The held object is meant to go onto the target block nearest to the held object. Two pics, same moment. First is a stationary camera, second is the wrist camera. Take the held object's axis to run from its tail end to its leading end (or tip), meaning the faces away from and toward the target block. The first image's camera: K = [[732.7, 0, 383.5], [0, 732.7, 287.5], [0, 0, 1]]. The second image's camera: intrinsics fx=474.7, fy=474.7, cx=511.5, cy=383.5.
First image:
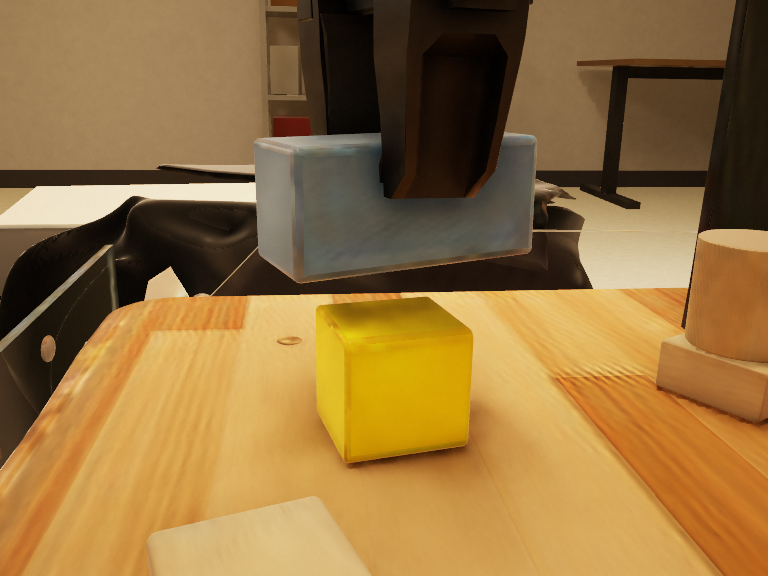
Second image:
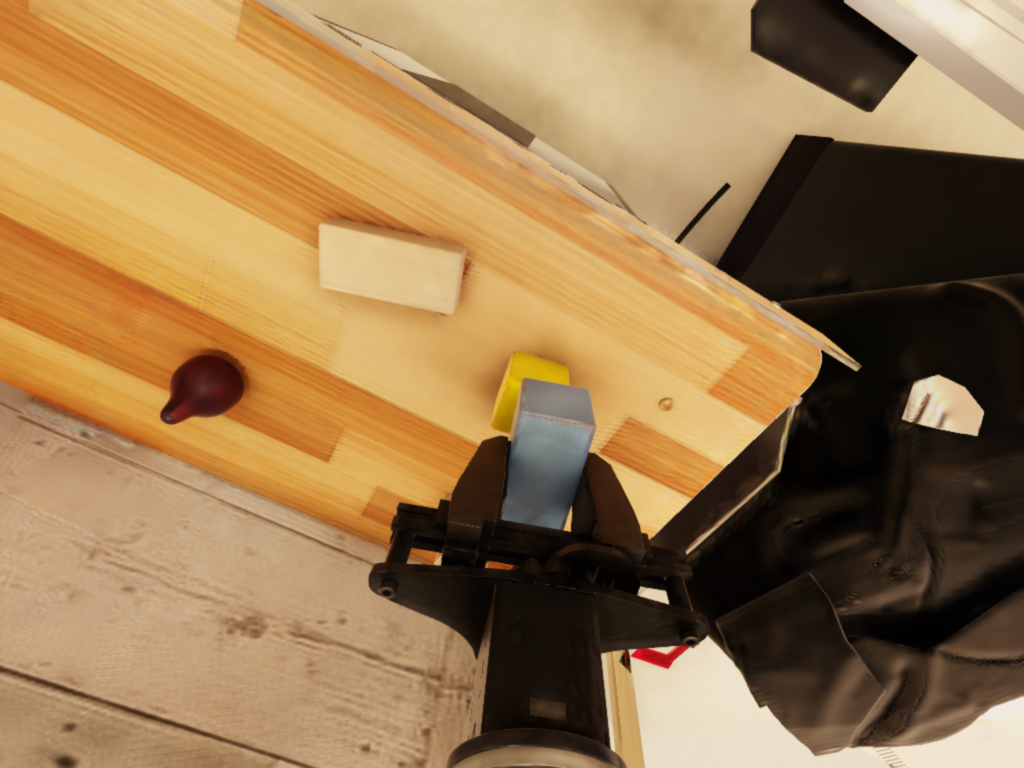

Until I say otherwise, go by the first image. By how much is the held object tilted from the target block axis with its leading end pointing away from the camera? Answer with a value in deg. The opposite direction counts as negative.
0
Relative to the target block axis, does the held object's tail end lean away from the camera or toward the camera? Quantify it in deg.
0°
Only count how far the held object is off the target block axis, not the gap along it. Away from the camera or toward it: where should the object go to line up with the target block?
Toward it
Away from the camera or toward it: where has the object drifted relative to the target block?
Away from it
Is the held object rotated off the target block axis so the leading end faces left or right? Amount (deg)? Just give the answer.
right, 1°
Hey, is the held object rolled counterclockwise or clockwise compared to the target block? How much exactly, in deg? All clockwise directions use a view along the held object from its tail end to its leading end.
counterclockwise, 8°
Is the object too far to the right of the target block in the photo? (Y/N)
Y
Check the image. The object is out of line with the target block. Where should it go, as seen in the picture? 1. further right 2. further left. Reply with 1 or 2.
2
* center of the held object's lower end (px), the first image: (395, 255)
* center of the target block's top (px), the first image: (391, 315)
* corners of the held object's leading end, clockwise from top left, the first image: (256, 256), (469, 232), (534, 254), (296, 286)
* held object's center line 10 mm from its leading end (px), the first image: (395, 214)
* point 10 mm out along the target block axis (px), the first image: (391, 274)
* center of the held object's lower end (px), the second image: (542, 440)
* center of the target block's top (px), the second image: (529, 413)
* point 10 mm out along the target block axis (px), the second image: (528, 425)
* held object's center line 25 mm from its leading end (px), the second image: (541, 476)
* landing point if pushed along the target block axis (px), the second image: (542, 424)
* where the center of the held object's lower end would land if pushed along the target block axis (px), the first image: (394, 305)
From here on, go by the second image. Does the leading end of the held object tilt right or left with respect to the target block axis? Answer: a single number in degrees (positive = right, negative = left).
-1
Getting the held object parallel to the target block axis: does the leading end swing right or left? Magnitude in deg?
right, 1°
